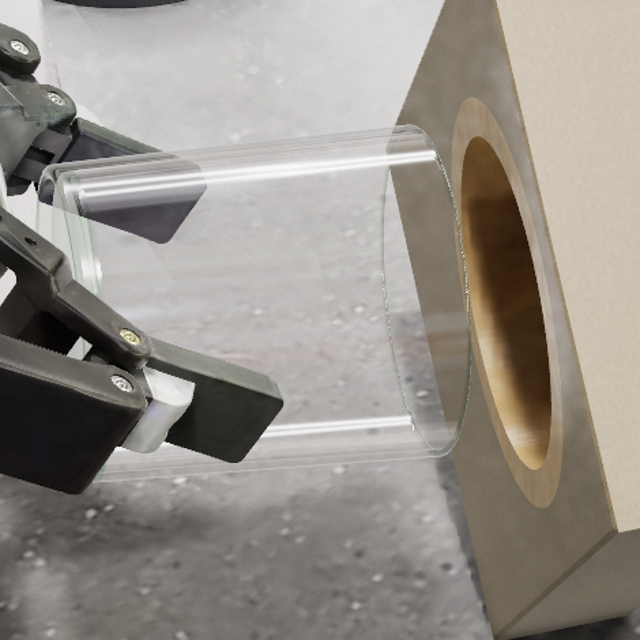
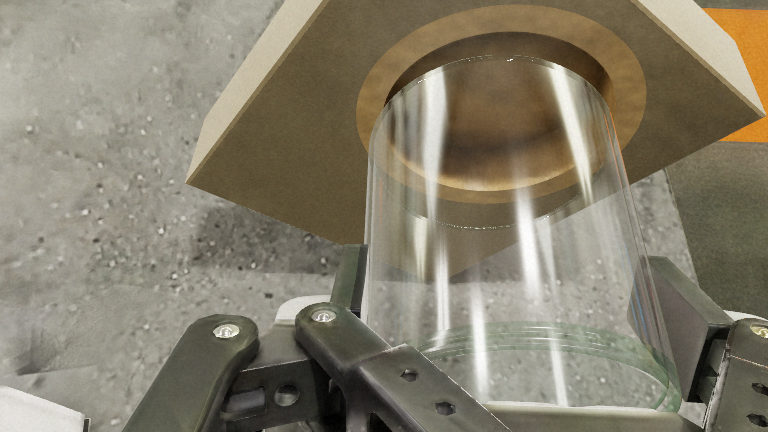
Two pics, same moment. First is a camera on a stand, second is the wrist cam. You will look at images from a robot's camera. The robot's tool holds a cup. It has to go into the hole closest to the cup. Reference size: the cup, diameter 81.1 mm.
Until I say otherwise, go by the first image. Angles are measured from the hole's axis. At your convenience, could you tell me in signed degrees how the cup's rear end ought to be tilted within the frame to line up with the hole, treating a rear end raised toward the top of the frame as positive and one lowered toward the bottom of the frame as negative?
-4°
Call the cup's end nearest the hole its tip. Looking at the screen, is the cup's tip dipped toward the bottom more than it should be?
Yes
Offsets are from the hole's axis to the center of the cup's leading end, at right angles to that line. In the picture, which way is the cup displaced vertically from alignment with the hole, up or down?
Up
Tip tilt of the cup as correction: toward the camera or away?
As correction, the tip should be tilted 4° toward the camera.
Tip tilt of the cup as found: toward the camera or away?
As found, the tip is tilted 4° away from the camera.
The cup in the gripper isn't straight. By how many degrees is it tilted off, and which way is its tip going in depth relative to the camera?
4°, tip away from the camera
